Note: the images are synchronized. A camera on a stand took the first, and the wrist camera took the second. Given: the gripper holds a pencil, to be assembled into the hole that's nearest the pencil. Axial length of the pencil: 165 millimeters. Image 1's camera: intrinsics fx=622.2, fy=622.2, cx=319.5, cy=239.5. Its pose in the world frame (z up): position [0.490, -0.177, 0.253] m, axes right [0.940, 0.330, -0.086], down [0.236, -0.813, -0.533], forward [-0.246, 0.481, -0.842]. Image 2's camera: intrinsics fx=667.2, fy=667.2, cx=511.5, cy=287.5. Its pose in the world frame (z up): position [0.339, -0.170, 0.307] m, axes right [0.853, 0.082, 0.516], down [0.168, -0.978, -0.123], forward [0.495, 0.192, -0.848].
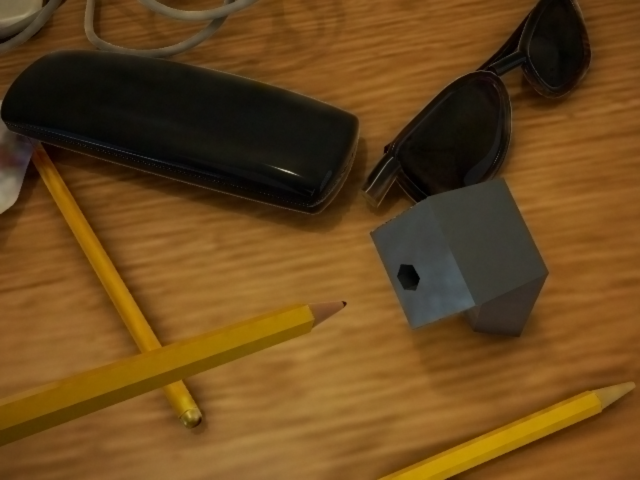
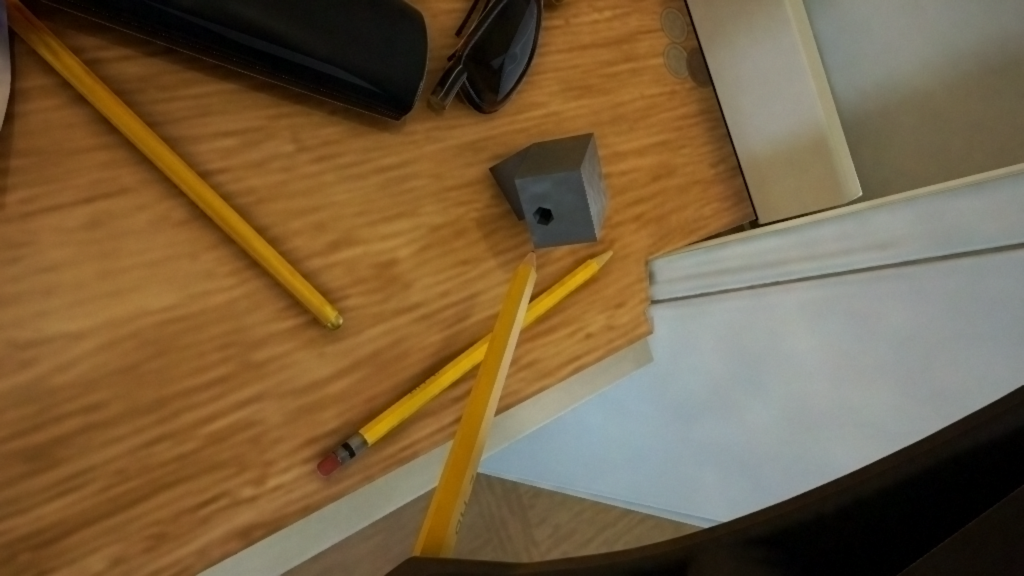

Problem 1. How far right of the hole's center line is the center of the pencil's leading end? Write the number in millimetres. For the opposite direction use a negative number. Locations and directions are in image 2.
1.5
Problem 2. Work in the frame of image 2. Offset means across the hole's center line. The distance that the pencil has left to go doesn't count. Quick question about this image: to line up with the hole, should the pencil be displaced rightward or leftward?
It should be displaced leftward.
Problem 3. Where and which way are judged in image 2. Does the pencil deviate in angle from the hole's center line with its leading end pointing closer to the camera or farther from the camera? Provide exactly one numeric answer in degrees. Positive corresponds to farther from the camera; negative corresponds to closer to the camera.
3
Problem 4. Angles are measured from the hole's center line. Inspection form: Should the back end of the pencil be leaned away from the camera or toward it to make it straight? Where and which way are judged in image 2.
The back end should be leaned 3° away from the camera.
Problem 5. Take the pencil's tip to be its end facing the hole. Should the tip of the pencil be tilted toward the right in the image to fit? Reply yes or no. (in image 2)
yes
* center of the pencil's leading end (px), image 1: (345, 303)
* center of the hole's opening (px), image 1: (408, 277)
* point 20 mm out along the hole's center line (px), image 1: (358, 296)
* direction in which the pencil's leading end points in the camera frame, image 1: [0.73, -0.17, 0.67]
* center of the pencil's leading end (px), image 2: (532, 251)
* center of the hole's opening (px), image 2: (543, 216)
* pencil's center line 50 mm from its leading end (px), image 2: (504, 335)
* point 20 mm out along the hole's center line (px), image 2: (532, 242)
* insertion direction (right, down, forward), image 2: [0.24, -0.56, 0.79]
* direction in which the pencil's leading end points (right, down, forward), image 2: [0.19, -0.54, 0.82]
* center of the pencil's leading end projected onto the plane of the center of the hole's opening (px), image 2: (547, 217)
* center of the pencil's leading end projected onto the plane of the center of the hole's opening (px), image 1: (412, 278)
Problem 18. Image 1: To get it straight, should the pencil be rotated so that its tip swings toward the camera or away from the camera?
Toward the camera
